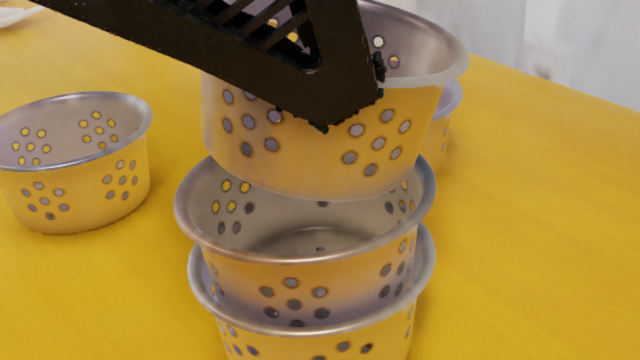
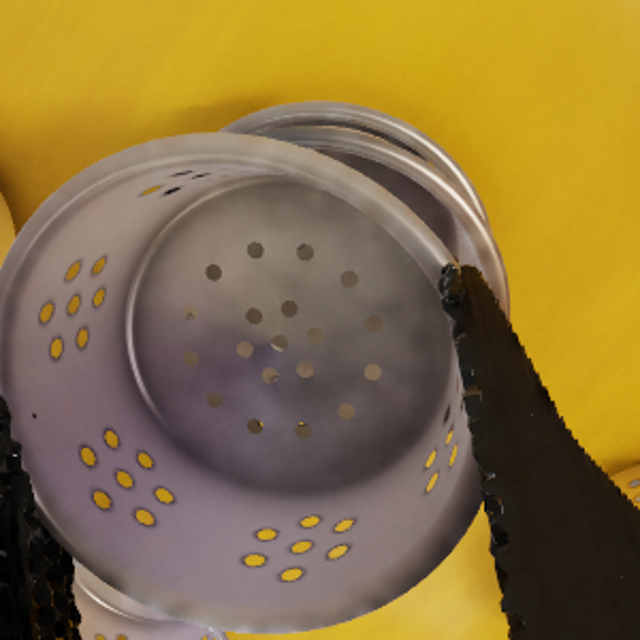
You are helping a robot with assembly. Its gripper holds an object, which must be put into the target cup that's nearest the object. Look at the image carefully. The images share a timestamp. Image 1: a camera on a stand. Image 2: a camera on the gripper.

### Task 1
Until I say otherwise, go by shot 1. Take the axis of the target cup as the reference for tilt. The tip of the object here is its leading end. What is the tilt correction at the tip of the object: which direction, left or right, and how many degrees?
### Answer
Right, 13°
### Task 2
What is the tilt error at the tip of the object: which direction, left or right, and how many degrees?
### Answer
Left, 13°
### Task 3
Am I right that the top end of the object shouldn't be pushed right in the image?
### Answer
Yes
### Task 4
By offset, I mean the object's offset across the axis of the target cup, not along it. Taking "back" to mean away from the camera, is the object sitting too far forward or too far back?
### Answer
too far back
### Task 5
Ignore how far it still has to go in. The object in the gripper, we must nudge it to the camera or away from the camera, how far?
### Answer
To the camera, 4 mm.
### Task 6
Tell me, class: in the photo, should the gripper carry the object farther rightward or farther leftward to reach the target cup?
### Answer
It should carry it farther leftward.
